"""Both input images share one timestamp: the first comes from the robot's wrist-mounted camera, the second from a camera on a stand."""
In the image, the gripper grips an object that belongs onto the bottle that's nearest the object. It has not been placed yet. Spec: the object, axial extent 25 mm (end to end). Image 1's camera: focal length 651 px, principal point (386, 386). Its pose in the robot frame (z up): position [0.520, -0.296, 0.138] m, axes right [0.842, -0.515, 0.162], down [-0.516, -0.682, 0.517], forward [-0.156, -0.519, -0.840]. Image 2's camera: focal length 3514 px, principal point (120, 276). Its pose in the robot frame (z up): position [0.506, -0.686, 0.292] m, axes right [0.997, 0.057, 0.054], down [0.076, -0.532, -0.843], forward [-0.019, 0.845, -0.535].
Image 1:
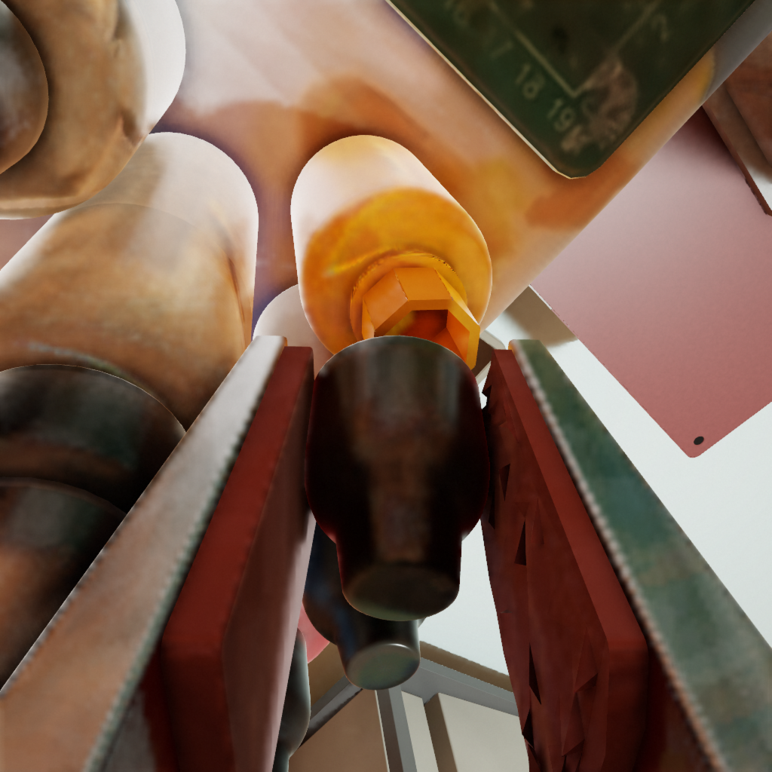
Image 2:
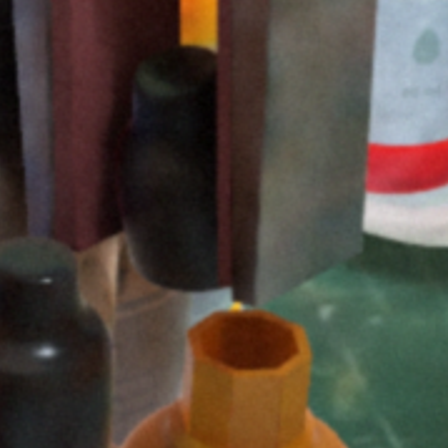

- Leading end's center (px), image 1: (395, 399)
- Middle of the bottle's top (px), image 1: (426, 349)
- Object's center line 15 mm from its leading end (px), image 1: (396, 504)
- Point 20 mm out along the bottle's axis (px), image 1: (466, 438)
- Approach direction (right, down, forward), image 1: [-0.16, -0.52, 0.84]
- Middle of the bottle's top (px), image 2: (248, 342)
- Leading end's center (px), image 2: (211, 244)
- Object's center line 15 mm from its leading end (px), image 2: (190, 138)
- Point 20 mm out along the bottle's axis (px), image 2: (261, 196)
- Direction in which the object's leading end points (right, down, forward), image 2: [0.18, 0.80, 0.57]
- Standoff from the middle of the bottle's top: 11.2 mm
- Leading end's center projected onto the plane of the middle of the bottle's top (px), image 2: (205, 325)
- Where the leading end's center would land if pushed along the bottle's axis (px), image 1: (380, 353)

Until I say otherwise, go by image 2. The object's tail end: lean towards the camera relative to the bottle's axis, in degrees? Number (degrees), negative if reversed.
4

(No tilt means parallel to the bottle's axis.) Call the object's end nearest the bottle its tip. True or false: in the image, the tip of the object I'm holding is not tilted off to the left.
True

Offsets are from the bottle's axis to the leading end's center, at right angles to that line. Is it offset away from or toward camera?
Away

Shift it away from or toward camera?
Toward

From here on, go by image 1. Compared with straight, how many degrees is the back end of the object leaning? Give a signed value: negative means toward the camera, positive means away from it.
+7°
